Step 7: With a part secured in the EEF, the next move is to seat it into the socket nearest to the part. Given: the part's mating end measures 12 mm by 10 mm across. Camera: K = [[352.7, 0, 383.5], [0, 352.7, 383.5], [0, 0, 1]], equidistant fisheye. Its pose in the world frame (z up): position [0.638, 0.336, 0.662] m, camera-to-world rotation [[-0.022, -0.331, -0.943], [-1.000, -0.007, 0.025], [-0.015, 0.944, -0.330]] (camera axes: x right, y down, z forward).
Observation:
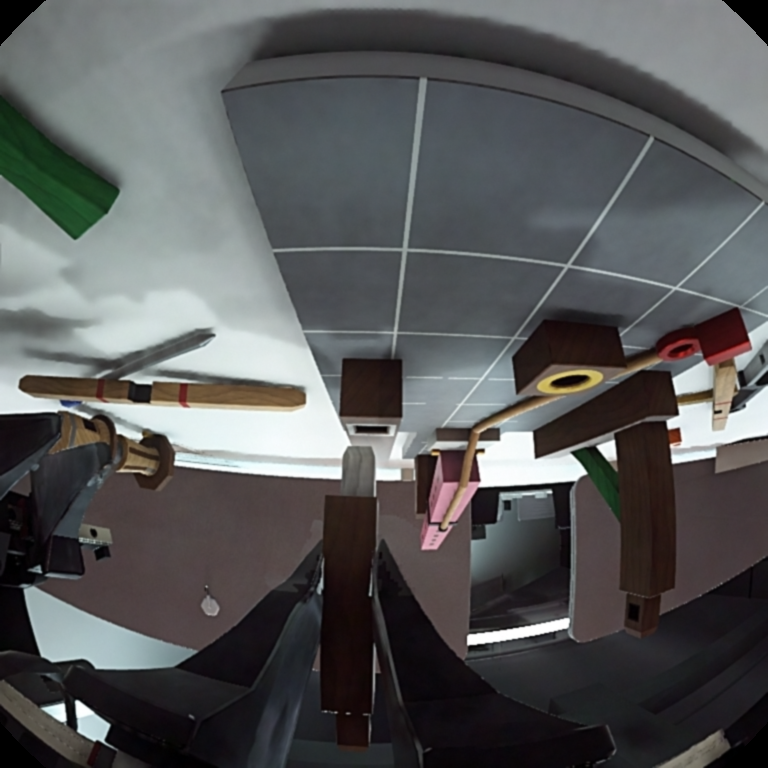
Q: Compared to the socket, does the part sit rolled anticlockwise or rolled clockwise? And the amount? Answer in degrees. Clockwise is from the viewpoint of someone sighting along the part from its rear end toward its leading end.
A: Anticlockwise, 2 degrees
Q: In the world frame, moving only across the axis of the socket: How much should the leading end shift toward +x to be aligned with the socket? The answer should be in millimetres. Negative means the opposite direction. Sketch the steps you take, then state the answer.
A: Move to the right ≈ 3.4 mm, along [-0.08, -1.00, 0.00]
Move away from the viewer ≈ 2.1 mm, along [-1.00, 0.08, 0.00]
x: 3.4 × -0.08 + 2.1 × -1.0 = -2.4 mm
So: -2.4
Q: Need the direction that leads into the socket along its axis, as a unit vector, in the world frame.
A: [0.00, 0.00, -1.00]
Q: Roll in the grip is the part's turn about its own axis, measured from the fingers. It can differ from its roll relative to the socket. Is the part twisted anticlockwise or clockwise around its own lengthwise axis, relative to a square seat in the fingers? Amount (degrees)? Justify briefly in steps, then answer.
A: Across its leading end, its midline runs from (347, 449) to (373, 449)
Square in the fingers, that would run from (347, 449) to (373, 449)
So it's rolled about 0°
So: 0 degrees
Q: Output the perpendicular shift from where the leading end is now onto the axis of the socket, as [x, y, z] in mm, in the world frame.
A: [-2.3, -3.2, 0.0]
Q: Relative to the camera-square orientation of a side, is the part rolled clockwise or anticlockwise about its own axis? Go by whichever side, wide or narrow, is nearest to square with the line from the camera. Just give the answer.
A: Anticlockwise
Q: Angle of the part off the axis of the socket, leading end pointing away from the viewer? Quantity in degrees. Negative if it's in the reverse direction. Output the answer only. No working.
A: 4
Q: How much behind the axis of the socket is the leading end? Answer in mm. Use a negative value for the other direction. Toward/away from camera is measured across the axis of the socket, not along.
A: -2.1
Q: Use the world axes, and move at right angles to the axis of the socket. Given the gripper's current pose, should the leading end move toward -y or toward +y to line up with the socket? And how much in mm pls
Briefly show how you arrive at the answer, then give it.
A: Move to the right ≈ 3.4 mm, along [-0.08, -1.00, 0.00]
Move away from the viewer ≈ 2.1 mm, along [-1.00, 0.08, 0.00]
y: 3.4 × -1.0 + 2.1 × 0.08 = -3.2 mm
So: -y, 3.2 mm
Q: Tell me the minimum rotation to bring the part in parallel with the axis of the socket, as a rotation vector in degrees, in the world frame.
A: [0, -4, 0]
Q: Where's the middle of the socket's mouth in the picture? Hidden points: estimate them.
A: (371, 430)
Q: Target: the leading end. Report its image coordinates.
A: (360, 449)
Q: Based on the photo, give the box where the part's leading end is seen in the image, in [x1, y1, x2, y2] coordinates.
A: [345, 445, 374, 453]
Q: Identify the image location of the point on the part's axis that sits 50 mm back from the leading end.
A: (355, 605)
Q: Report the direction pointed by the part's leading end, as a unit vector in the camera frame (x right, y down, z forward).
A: [0.02, -0.92, 0.40]
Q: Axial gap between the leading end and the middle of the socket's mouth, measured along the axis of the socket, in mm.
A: 6.9 mm
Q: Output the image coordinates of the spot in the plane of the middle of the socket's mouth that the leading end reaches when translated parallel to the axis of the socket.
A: (361, 428)
